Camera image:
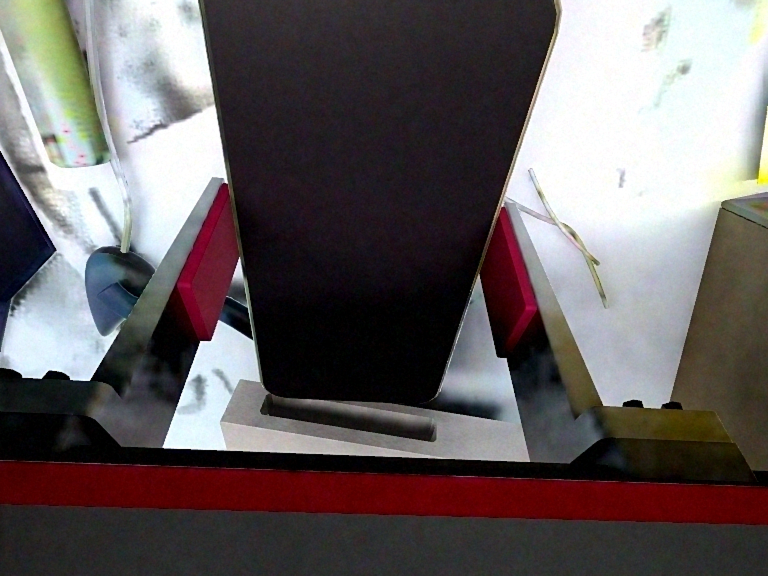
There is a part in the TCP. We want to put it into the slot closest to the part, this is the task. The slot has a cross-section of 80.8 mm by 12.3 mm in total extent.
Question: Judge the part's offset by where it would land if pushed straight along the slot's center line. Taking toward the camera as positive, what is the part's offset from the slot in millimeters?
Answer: -9.0 mm
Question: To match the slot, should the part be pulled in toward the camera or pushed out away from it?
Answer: Pulled in
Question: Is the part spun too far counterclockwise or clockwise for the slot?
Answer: Counterclockwise
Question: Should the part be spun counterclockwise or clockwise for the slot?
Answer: Clockwise
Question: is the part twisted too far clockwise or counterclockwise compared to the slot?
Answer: counterclockwise
